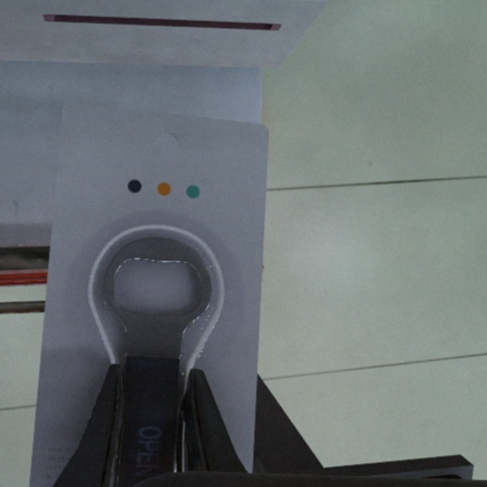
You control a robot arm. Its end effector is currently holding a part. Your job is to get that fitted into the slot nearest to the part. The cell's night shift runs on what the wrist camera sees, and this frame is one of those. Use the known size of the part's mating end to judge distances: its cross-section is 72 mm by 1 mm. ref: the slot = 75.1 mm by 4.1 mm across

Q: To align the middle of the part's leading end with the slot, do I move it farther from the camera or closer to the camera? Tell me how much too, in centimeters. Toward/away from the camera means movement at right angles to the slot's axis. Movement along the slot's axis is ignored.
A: 0.25 cm closer
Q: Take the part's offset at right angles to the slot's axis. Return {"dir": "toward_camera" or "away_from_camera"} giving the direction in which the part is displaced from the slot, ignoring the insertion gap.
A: {"dir": "away_from_camera"}
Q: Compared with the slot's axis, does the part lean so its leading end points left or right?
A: right
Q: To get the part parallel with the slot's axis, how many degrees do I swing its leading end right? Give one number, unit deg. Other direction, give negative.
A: -6
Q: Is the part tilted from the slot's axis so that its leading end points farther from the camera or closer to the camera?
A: farther
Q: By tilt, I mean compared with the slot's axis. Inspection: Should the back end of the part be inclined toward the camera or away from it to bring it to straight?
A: The back end should be inclined 4° away from the camera.
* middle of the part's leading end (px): (169, 113)
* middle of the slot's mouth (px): (166, 22)
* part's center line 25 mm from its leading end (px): (164, 184)
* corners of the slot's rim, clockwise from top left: (52, 14), (273, 23), (269, 30), (54, 21)
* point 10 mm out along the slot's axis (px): (167, 51)
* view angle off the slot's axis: 61°
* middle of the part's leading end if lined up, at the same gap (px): (169, 111)
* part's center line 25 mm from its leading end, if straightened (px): (171, 185)
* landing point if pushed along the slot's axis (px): (166, 26)
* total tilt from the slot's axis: 7°
